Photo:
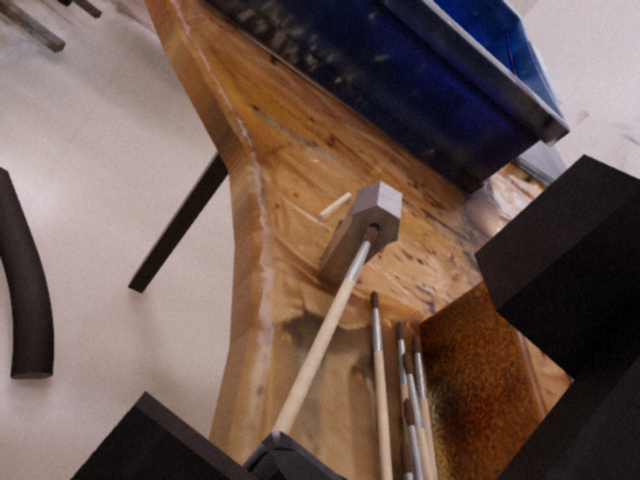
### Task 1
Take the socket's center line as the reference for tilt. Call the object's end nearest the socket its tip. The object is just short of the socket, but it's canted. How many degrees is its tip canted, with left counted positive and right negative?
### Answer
-9°

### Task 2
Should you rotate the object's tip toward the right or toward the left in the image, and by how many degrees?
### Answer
Toward the left, 9°

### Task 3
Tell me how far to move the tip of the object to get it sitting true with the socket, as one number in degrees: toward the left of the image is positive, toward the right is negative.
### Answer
9°

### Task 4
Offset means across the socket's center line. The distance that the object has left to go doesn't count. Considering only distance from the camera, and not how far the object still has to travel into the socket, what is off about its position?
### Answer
It is too close to the camera
